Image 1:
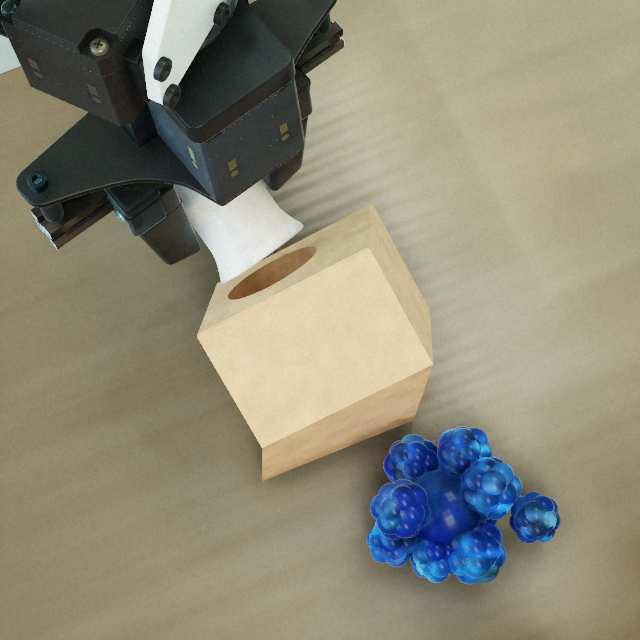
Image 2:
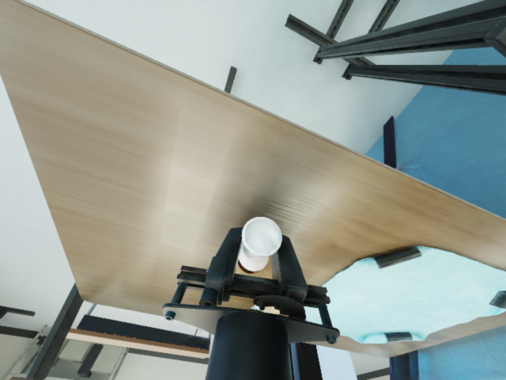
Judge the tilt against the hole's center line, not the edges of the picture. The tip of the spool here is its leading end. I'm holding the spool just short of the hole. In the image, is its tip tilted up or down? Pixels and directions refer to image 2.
Down

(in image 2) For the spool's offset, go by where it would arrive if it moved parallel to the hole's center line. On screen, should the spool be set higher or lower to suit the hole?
lower

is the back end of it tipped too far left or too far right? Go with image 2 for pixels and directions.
left

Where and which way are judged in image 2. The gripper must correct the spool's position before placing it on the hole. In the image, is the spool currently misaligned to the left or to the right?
To the right

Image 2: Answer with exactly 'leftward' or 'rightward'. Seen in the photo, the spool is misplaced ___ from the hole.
rightward

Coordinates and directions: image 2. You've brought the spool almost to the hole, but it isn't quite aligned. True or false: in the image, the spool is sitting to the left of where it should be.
False
